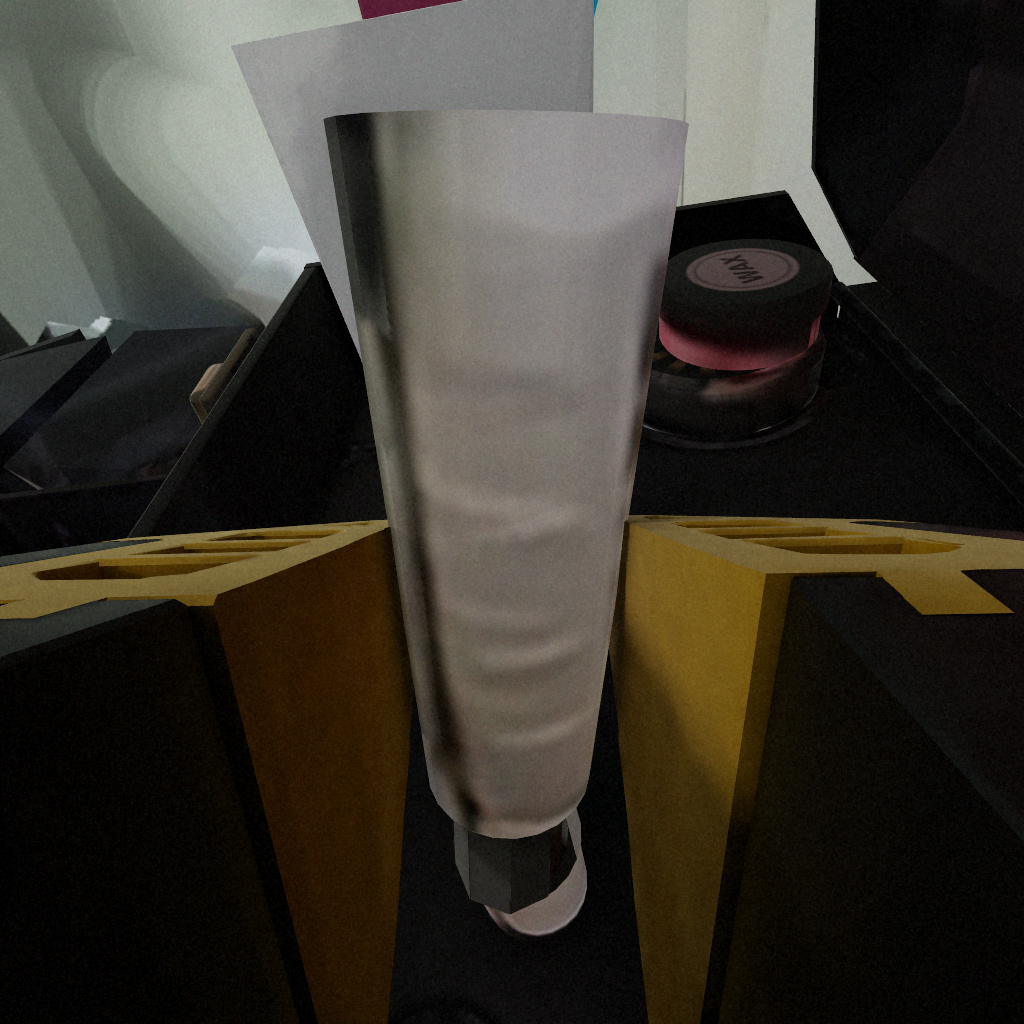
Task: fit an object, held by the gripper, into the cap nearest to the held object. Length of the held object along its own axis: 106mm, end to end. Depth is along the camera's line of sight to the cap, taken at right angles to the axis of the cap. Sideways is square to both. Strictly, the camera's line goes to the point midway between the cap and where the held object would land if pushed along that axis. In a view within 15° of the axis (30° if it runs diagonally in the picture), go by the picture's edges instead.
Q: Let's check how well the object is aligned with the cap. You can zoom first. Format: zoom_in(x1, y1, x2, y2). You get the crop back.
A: zoom_in(310, 464, 870, 1024)
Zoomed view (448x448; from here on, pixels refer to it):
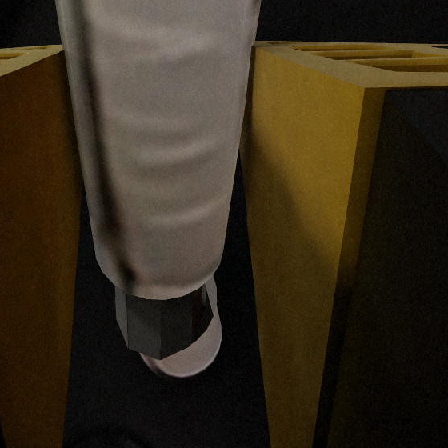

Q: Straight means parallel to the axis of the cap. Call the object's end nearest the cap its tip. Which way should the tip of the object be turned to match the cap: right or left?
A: Right

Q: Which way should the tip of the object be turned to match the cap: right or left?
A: Right

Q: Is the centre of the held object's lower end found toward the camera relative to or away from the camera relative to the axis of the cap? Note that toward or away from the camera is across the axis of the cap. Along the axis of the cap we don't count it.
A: toward

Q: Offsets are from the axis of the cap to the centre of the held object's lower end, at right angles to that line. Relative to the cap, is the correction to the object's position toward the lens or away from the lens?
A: Away from the lens

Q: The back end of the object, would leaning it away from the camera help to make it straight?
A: No
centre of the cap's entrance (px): (165, 295)
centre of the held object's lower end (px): (158, 318)
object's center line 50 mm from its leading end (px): (158, 125)
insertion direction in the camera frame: [0.15, 0.74, 0.65]
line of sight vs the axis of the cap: 23°
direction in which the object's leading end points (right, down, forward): [0.00, 0.88, 0.47]
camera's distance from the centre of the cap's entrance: 13.0 cm
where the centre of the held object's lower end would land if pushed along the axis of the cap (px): (162, 329)
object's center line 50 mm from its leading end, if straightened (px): (106, 186)
